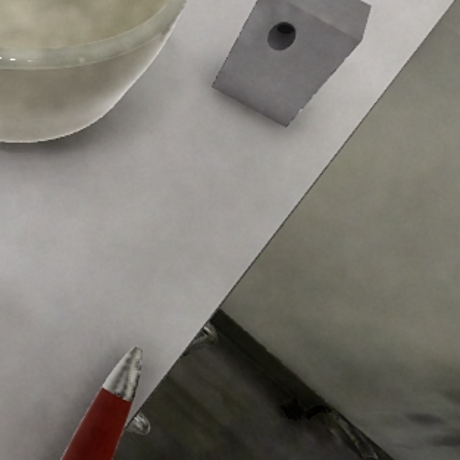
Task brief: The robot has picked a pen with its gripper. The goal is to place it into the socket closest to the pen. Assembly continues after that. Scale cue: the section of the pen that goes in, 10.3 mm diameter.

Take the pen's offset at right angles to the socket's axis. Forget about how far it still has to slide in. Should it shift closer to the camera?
Yes
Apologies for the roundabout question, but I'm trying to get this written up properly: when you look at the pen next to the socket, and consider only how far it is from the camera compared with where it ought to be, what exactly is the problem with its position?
It's too far from the camera
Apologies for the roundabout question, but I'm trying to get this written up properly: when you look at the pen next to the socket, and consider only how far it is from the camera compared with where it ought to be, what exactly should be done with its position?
Move it closer to the camera
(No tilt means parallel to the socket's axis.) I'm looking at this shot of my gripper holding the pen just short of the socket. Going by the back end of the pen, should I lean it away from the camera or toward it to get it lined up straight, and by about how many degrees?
Toward the camera, 12°
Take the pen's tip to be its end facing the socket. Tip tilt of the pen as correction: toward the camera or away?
As correction, the tip should be tilted 12° away from the camera.
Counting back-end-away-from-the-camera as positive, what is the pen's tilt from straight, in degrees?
12 degrees
